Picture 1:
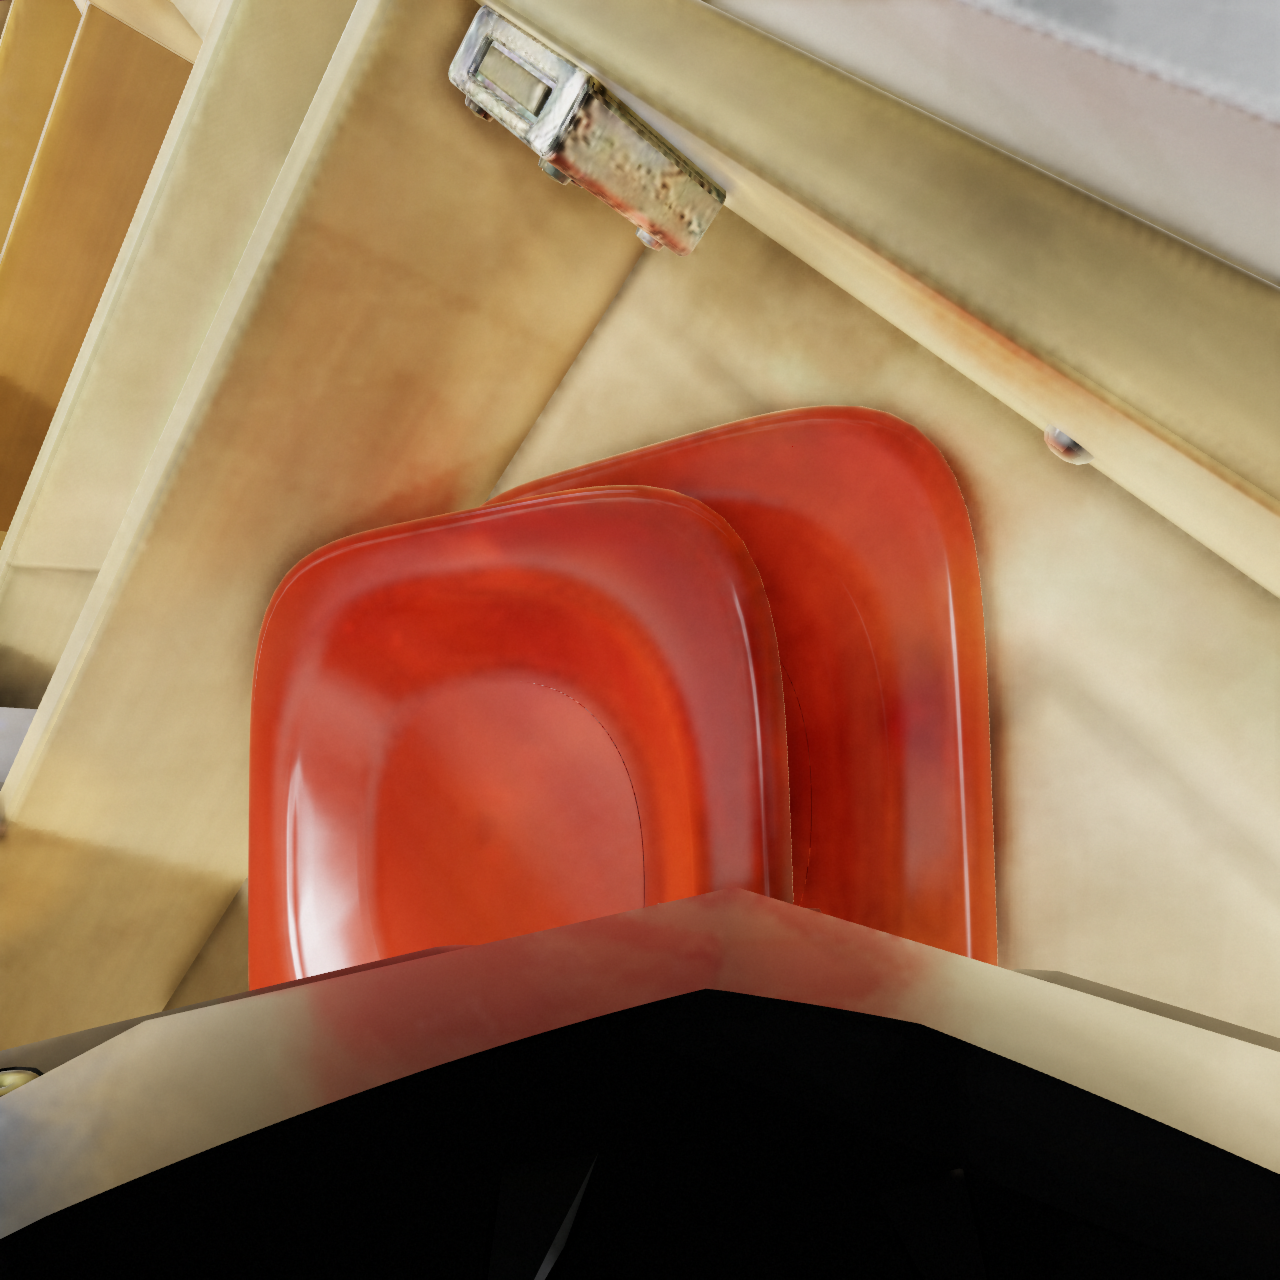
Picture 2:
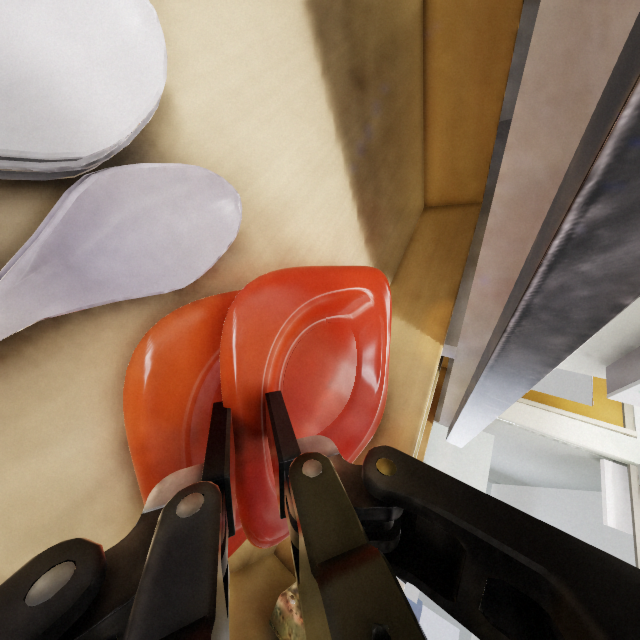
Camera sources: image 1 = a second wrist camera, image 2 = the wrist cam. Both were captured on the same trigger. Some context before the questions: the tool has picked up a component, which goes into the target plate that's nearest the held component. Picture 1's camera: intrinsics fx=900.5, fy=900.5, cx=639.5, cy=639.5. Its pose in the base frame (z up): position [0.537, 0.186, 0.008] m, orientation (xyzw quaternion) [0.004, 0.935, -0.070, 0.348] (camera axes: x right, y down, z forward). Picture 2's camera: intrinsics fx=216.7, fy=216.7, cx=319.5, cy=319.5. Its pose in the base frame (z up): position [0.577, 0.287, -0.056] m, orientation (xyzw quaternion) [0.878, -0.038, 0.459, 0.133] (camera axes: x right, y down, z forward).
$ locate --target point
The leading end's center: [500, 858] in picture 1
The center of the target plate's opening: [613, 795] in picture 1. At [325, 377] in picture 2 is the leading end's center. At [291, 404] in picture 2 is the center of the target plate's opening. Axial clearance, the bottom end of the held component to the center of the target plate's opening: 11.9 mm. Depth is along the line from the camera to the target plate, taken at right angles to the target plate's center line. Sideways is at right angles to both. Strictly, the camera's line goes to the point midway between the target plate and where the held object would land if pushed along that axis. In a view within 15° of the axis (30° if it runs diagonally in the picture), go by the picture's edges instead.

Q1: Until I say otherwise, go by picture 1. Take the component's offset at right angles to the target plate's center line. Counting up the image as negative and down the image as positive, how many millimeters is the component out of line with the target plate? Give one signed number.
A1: +12 mm
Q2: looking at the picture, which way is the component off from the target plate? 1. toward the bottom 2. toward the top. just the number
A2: 1
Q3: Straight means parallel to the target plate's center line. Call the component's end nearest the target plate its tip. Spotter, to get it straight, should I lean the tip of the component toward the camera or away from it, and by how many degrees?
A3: Toward the camera, 5°
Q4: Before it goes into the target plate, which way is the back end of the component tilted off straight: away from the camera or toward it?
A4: The back end is tilted 5° toward the camera.
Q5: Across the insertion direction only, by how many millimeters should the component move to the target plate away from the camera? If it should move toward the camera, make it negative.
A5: -23 mm
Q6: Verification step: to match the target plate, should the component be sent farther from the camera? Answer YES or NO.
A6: NO
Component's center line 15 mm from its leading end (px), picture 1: [449, 869]
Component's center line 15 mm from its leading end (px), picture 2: [343, 384]
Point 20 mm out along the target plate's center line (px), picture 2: [315, 417]
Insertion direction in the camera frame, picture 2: [-0.82, -0.20, 0.54]
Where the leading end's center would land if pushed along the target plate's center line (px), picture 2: [312, 371]
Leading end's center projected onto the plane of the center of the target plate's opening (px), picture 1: [540, 855]
